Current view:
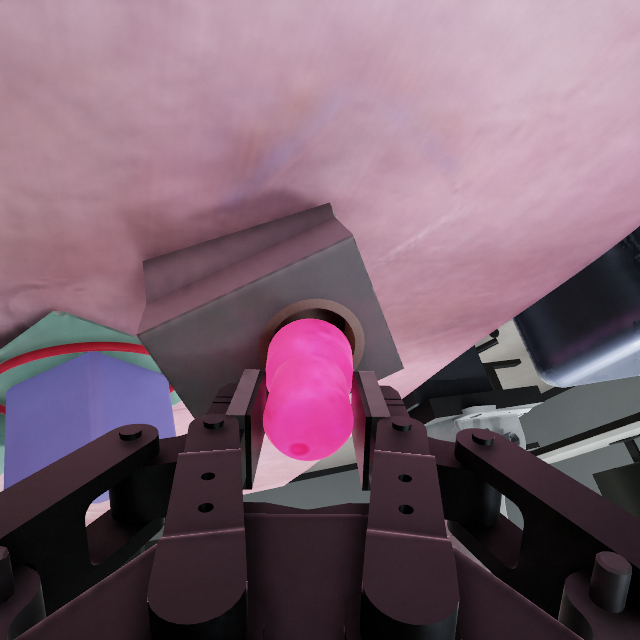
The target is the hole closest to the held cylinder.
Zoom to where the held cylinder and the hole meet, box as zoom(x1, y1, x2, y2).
zoom(200, 300, 390, 490)
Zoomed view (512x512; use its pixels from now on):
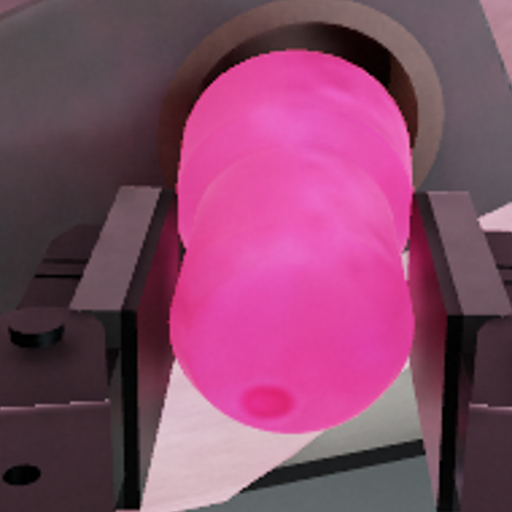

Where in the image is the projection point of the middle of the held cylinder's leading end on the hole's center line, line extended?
(308, 144)

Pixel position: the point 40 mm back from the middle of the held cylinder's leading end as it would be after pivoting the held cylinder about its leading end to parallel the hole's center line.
(356, 308)

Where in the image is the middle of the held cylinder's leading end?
(296, 147)

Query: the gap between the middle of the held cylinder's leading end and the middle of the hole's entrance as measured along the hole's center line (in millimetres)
4.1 mm

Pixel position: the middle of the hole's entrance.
(303, 131)

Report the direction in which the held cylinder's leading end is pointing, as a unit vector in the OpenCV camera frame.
[-0.01, -0.42, 0.91]

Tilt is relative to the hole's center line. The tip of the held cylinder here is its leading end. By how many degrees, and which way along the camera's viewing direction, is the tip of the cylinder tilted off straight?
4° away from the camera

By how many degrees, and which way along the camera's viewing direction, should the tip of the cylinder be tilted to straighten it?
4° toward the camera

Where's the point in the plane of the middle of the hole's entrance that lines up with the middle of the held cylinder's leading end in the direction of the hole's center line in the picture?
(291, 134)

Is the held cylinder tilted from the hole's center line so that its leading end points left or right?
Right
